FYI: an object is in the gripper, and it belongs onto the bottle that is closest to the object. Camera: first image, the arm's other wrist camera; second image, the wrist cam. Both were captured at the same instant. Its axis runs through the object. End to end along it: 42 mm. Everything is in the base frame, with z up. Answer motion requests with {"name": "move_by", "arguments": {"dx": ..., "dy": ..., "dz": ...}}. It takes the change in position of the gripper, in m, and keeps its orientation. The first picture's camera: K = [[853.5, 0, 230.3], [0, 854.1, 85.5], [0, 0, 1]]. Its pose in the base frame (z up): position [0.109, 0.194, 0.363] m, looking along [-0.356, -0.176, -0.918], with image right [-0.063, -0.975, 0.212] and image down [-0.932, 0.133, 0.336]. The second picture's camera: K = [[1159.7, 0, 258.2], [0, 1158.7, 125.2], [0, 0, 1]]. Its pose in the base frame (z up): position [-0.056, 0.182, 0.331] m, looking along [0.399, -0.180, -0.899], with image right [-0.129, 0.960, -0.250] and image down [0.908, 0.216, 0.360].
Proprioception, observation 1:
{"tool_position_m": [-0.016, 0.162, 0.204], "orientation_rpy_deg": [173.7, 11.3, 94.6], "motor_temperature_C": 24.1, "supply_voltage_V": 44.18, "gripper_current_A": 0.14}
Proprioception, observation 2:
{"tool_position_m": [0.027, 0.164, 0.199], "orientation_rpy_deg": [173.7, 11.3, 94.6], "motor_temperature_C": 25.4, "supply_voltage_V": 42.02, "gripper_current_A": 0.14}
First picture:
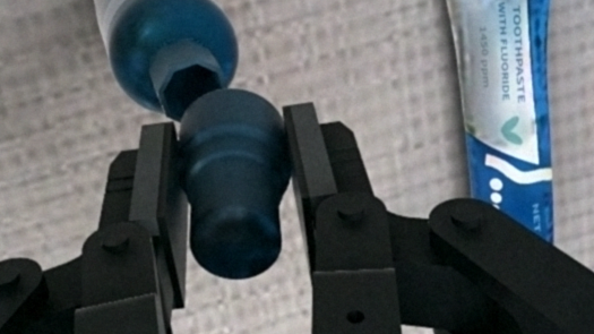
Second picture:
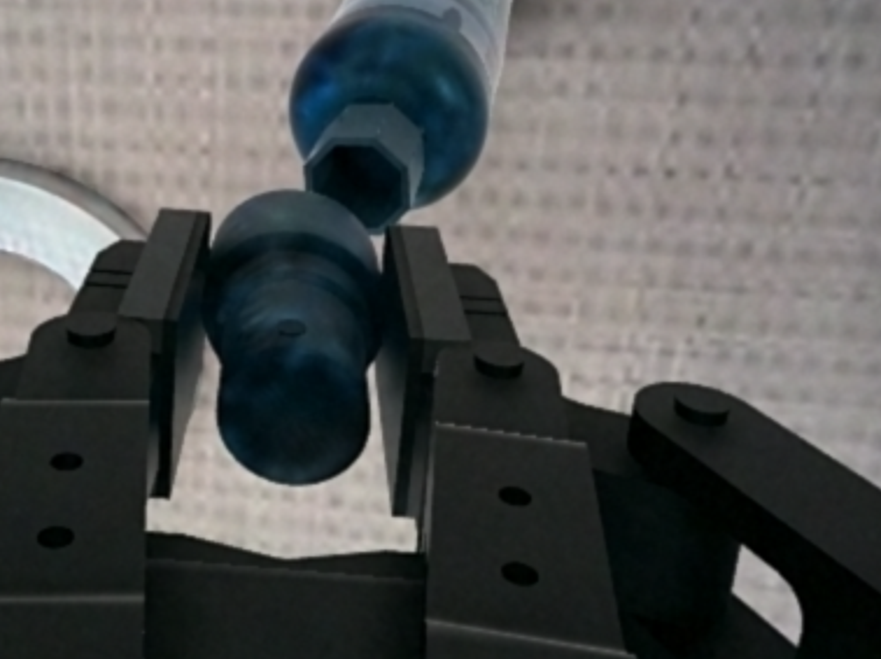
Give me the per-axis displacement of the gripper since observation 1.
[0.043, 0.002, -0.005]
